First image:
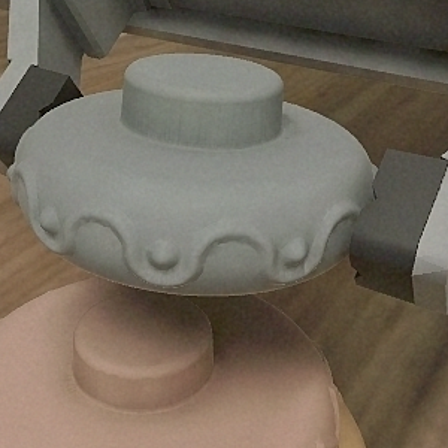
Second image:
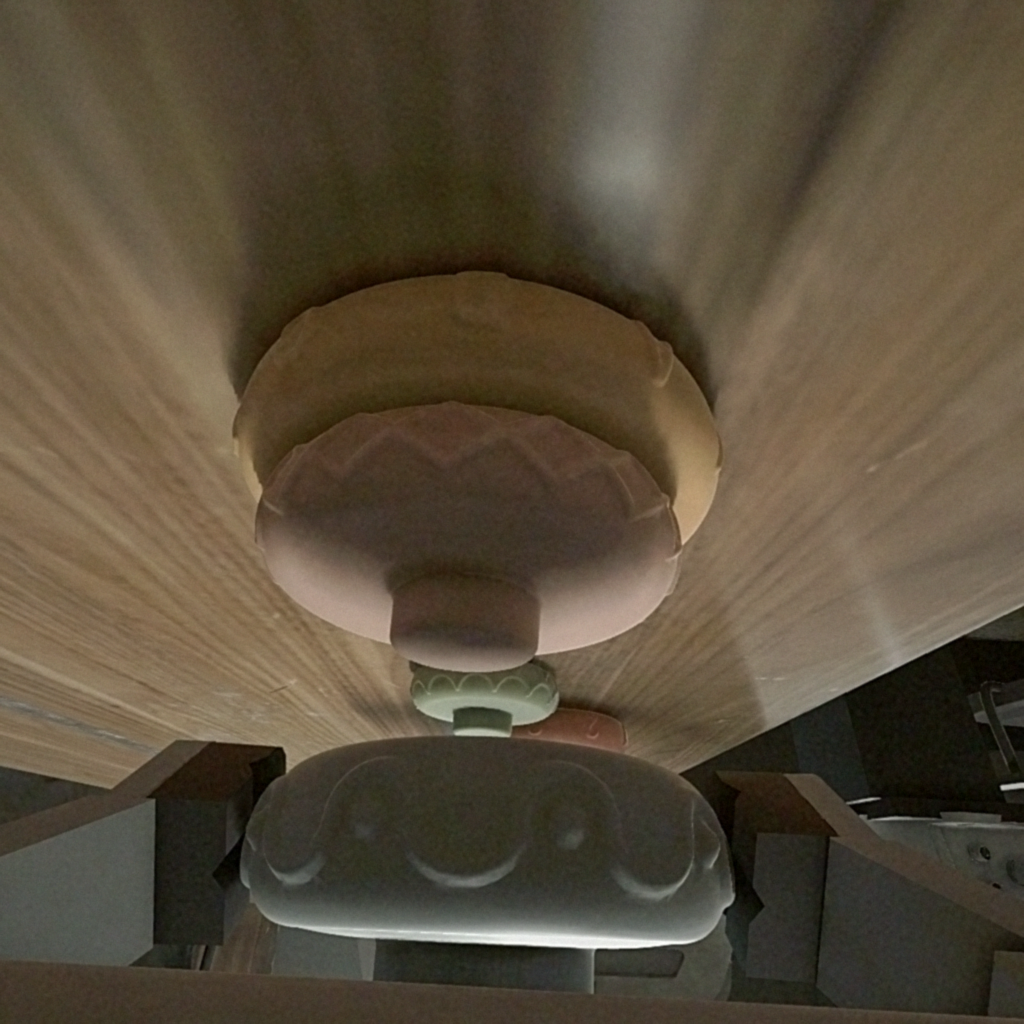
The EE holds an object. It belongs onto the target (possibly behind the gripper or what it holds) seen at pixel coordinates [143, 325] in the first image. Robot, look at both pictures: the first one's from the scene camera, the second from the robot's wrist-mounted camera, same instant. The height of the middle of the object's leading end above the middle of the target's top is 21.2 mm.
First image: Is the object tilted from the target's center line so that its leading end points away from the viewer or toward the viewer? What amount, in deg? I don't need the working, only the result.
toward, 3.7°

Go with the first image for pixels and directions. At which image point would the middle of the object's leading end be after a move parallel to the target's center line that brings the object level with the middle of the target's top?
(192, 317)

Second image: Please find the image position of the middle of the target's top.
(463, 652)

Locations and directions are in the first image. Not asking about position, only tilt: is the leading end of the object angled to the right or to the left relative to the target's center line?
left

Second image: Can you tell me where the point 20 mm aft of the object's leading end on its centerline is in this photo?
(484, 962)

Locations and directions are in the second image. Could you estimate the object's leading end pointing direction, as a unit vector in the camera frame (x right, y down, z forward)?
[0.04, -0.80, 0.60]

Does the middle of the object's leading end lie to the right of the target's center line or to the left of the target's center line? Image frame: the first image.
right

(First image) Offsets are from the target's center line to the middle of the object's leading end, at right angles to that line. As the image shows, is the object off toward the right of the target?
Yes

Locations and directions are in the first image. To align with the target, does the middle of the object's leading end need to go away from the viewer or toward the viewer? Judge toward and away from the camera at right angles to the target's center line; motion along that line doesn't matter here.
toward

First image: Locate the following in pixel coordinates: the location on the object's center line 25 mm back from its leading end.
(204, 81)

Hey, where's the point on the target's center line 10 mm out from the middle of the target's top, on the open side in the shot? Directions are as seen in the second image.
(458, 712)

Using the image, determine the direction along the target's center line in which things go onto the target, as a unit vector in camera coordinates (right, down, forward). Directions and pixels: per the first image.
[-0.03, 0.88, 0.48]

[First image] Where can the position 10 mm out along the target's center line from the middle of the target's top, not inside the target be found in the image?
(142, 281)

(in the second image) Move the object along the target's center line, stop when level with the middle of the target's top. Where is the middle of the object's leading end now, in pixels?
(501, 640)

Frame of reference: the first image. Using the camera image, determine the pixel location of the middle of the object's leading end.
(194, 220)

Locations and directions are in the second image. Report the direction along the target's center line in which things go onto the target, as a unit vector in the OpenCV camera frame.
[0.04, -0.85, 0.53]

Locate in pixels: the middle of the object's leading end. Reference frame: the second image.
(493, 784)
